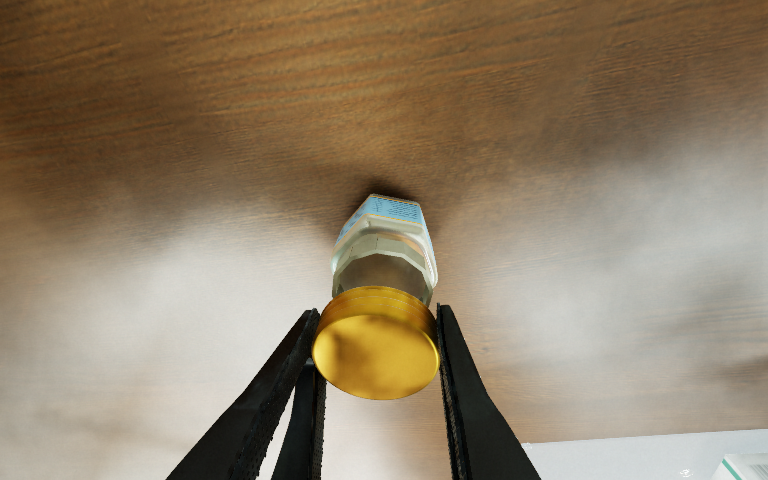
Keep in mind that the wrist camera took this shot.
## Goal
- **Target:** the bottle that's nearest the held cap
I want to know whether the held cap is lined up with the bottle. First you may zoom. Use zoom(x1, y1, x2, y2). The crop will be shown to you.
zoom(260, 190, 460, 390)
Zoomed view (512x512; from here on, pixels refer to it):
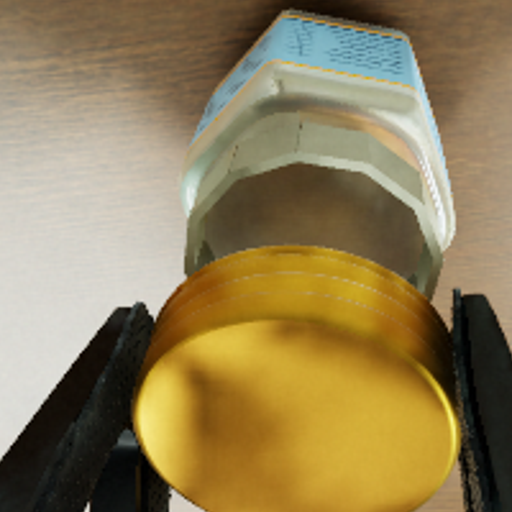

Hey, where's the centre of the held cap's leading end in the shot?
(302, 367)

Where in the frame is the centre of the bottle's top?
(311, 265)

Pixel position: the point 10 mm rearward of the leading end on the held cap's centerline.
(294, 429)

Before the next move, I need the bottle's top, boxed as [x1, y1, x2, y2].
[184, 153, 442, 361]

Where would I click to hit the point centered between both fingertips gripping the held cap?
(304, 325)

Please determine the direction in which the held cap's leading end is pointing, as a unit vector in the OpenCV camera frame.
[0.08, -0.46, 0.88]

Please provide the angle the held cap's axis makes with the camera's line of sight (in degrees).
46

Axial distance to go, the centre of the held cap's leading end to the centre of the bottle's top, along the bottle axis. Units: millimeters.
6.9 mm

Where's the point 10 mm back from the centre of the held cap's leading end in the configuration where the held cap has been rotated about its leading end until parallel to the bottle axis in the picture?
(296, 429)

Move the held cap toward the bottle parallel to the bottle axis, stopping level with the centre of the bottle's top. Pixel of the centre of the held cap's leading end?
(306, 330)

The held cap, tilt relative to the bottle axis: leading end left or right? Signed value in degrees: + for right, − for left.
1

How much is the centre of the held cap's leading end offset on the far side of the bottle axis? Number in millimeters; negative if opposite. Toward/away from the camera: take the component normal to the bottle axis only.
11.6

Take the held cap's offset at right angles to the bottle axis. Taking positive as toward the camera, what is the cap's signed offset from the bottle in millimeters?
-11.6 mm
